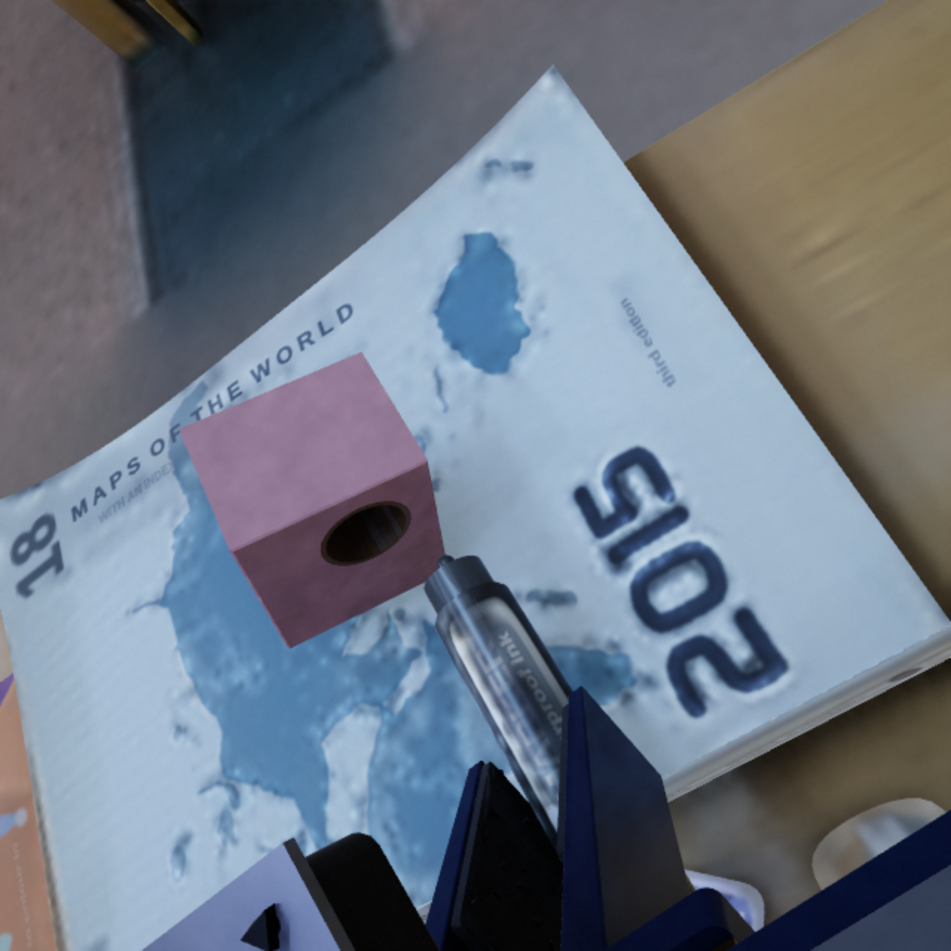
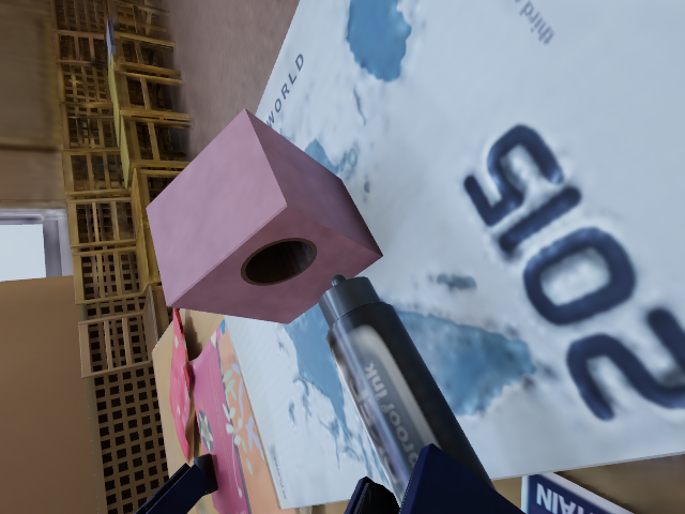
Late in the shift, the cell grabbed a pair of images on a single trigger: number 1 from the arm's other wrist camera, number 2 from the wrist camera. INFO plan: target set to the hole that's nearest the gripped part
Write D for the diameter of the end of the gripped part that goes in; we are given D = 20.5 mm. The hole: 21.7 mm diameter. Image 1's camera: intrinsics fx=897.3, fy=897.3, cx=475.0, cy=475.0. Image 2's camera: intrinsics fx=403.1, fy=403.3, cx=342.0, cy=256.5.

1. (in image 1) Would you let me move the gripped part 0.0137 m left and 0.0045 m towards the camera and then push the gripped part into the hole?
Not yet. Swing the gripped part's rear end 2 deg towards the camera, pivoting on its leading end. Then make that move, and slide it straight in.
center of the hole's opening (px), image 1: (366,534)
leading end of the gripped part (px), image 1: (442,556)
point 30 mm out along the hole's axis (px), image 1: (417,631)
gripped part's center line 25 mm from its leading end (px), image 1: (490,639)
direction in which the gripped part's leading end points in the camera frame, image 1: [-0.47, -0.74, 0.48]
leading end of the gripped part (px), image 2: (336,275)
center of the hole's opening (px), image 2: (280,263)
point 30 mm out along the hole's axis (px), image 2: (314,350)
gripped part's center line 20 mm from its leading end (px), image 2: (366,337)
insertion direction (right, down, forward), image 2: [-0.39, -0.79, 0.47]
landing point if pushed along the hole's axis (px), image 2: (318,239)
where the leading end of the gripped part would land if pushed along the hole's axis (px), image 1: (418,516)
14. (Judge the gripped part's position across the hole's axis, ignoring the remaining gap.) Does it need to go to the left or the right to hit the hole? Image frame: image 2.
left
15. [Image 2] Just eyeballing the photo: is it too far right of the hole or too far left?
It's too far right.
